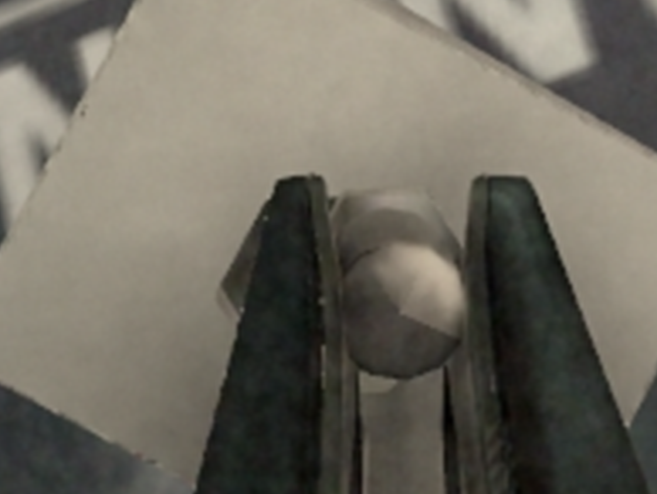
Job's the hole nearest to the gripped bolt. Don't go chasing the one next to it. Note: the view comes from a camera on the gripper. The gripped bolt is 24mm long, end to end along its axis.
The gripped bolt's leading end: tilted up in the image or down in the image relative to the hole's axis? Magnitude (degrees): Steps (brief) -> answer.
Leading end at (384, 254)
20 mm back along its center line: (400, 304)
If it were straight, that would be at (400, 274)
The difference has a component of 29.6 px down in the image
At about 15.49 px/mm, that's 29.6 / 15.49 = 1.9 mm
Its tail end leans asin(1.9 / 20) = 5° that way, so its leading end points up in the image
Final answer: Up, 5°
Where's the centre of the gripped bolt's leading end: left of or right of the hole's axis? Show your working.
Leading end at (384, 254), hole at (328, 295)
Gap along the axis ≈ 7.0 mm
Pushed straight in, it lands at (379, 249)
Its miss has a component of 51.3 px right
Scale that way ≈ 12.9 px/mm
Offset = 51.3 / 12.9 = 4.0 mm
Final answer: Right
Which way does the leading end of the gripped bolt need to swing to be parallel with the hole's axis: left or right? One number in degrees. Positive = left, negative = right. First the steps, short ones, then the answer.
Leading end at (384, 254)
20 mm back along its center line: (400, 304)
If it were straight, that would be at (400, 274)
The difference has a component of 0.7 px right
At about 15.37 px/mm, that's 0.7 / 15.37 = 0.0 mm
Its tail end leans asin(0.0 / 20) = 0° that way
Final answer: 0
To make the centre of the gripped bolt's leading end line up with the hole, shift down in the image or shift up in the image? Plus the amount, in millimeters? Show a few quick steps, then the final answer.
Leading end at (384, 254), hole at (328, 295)
Gap along the axis ≈ 7.0 mm
Pushed straight in, it lands at (379, 249)
Its miss has a component of 45.9 px up in the image
Scale that way ≈ 12.97 px/mm
Offset = 45.9 / 12.97 = 3.5 mm
Final answer: Down, 3.5 mm
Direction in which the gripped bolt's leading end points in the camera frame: [-0.07, -0.03, 1.00]
